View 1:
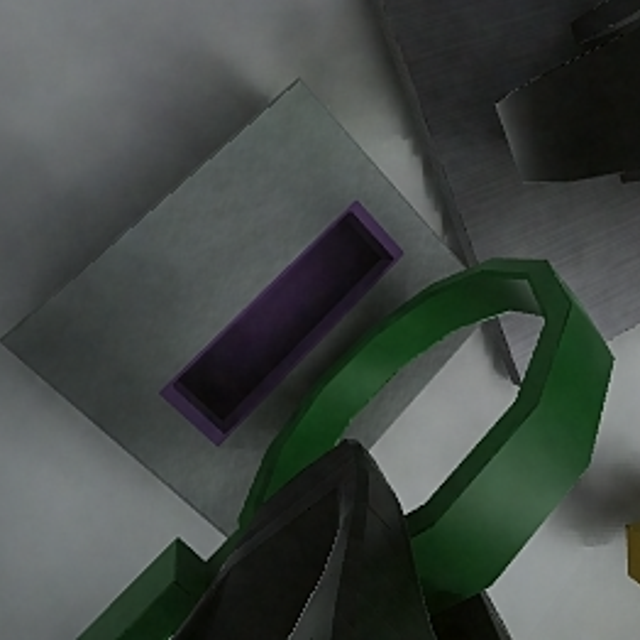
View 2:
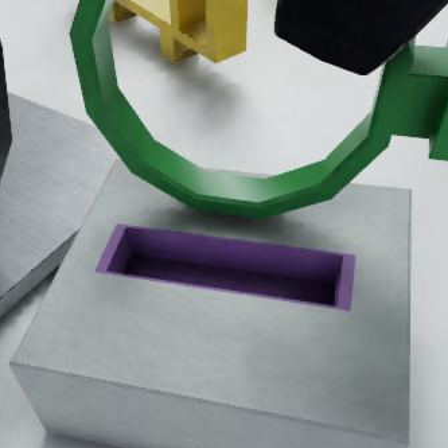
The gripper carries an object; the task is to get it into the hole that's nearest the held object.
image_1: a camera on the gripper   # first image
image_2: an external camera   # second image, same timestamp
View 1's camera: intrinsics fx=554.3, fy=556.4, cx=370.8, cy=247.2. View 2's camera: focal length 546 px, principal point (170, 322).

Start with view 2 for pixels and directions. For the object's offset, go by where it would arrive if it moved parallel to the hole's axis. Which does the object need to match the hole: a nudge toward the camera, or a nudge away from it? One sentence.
It needs a nudge toward the camera.

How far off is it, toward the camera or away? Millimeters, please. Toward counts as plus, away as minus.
-21.3 mm

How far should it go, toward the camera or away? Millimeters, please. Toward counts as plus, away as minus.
+21.3 mm

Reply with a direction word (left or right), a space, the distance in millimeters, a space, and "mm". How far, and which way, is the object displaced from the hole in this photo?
right 1.9 mm

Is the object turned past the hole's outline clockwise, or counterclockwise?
clockwise
